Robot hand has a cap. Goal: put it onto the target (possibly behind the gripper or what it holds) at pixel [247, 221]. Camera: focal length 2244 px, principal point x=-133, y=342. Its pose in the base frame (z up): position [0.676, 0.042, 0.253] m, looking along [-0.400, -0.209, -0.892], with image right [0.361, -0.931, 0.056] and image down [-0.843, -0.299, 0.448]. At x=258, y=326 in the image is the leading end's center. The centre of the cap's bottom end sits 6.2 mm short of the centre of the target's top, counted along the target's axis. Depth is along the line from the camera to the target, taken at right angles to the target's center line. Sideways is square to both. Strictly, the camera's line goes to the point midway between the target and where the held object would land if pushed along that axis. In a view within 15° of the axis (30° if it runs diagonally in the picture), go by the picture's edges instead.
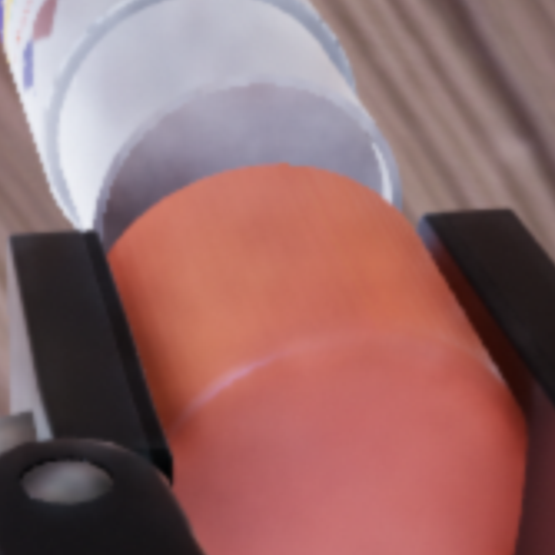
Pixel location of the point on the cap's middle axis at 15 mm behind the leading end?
x=303, y=430
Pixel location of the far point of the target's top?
x=308, y=343
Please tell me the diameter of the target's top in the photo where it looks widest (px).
318
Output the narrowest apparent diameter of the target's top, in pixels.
278
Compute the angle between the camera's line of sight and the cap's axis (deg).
31
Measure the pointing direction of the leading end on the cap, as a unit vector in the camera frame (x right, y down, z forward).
[-0.06, -0.48, 0.87]
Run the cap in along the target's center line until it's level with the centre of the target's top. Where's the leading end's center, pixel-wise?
x=241, y=291
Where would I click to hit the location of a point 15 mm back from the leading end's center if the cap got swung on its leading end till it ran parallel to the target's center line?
x=304, y=422
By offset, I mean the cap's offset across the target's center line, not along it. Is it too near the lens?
No
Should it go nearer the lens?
Yes
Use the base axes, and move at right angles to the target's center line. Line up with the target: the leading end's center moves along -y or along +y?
+y
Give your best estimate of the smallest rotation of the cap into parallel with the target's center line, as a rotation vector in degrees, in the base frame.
[-1, 2, 0]
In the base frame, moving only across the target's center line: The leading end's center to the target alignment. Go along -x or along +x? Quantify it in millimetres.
6 mm +x
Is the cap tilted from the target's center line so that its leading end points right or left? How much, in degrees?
1° right
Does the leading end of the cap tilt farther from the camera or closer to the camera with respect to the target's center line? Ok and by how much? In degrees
2° closer
